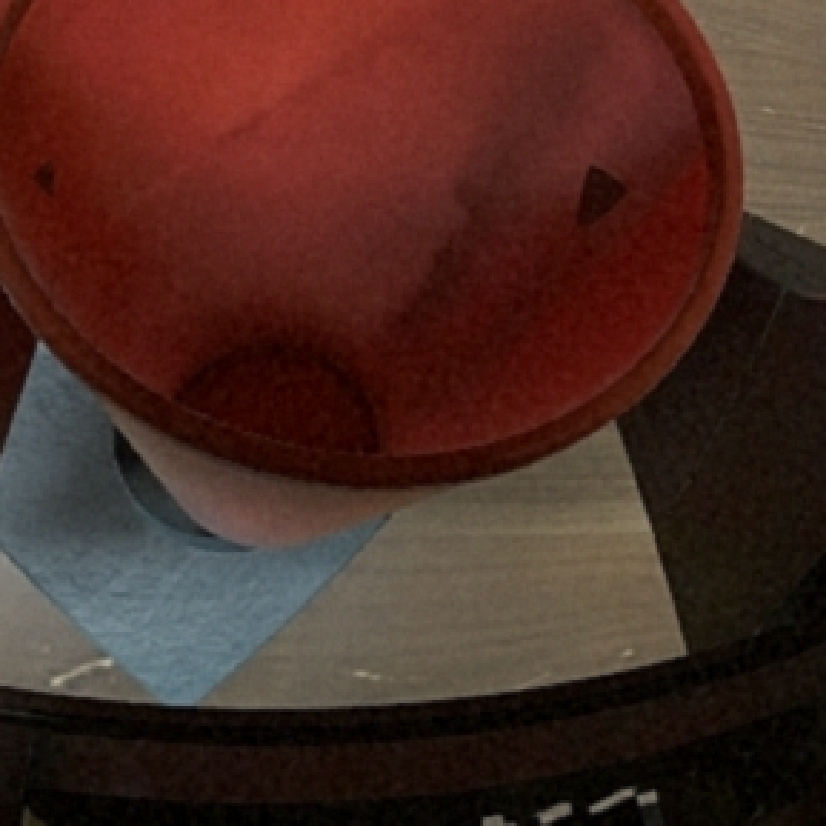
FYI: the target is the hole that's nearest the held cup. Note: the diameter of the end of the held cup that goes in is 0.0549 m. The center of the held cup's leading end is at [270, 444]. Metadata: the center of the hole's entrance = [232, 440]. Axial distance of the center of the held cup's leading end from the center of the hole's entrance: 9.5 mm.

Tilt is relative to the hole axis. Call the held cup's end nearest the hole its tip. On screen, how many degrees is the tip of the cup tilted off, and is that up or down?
16°, down
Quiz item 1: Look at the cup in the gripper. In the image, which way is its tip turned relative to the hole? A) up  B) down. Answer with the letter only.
B
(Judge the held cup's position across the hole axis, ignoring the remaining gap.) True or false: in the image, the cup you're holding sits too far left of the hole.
False
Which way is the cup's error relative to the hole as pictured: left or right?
Right
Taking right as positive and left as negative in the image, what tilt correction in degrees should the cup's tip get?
-6°
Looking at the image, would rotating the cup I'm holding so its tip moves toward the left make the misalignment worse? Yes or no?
No
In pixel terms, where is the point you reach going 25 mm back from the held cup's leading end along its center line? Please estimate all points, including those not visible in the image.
[279, 416]
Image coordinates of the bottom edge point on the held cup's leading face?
[274, 549]
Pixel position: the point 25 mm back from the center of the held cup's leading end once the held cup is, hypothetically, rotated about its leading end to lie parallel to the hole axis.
[293, 447]
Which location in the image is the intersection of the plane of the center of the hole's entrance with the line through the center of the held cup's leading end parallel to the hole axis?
[263, 443]
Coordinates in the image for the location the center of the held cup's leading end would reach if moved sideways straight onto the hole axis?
[238, 441]
